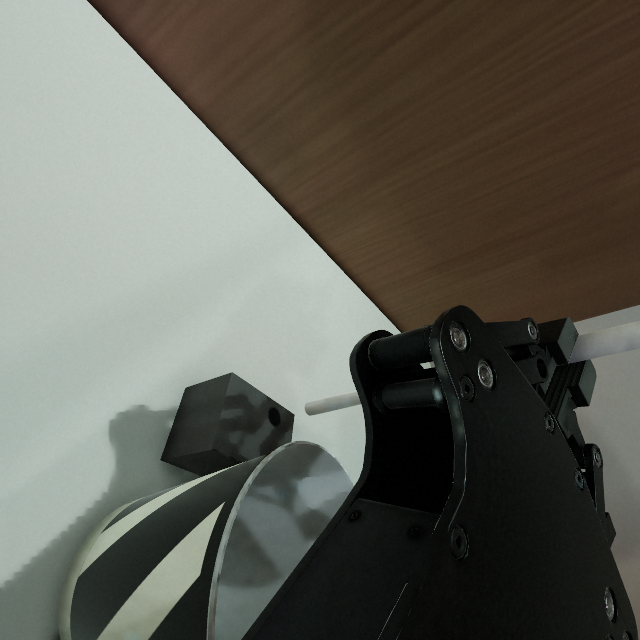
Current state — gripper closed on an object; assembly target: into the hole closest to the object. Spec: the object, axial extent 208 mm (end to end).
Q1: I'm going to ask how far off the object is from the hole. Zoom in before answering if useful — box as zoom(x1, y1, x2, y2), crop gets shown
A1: zoom(260, 340, 380, 460)
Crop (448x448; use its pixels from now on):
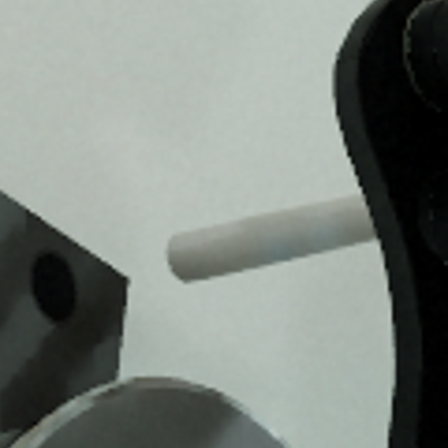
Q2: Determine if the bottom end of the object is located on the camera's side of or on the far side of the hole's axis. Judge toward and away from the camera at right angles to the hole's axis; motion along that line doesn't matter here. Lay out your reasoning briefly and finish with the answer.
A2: Leading end at (184, 257), hole at (53, 287)
Gap along the axis ≈ 21.4 mm
Pushed straight in, it lands at (74, 283)
Its miss has a component of 21.2 px away from the camera
Scale that way ≈ 3.9 px/mm
Offset = 21.2 / 3.9 = 5.4 mm
Final answer: far side
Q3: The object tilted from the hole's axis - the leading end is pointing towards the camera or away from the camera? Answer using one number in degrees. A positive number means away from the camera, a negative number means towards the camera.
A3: 15
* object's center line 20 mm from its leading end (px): (277, 236)
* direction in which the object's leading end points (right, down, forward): [-0.68, 0.31, 0.66]
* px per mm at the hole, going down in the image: 6.5
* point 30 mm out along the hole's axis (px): (212, 249)
